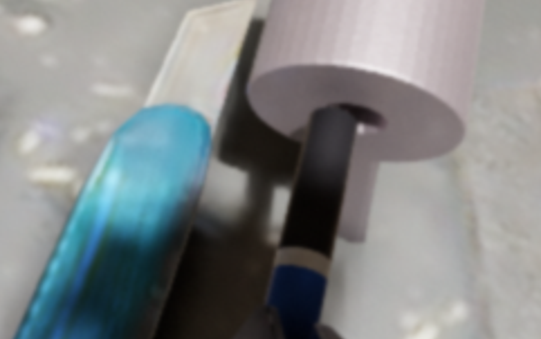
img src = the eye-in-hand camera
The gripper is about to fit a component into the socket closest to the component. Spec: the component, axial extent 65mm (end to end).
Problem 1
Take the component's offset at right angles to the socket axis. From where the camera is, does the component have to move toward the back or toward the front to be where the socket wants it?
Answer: back
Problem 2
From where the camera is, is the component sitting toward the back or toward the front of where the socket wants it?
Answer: front
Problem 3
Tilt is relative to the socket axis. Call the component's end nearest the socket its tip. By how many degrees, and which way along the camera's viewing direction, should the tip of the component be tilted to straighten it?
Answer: 8° toward the camera
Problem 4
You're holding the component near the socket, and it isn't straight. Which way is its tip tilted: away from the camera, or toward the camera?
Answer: away
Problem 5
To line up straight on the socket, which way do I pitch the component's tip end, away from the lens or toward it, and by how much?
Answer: Toward the lens, 8°
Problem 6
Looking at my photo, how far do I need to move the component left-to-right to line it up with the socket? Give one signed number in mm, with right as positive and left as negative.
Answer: +3.0 mm
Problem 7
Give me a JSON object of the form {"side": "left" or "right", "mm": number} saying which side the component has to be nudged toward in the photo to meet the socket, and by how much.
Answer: {"side": "right", "mm": 3.0}
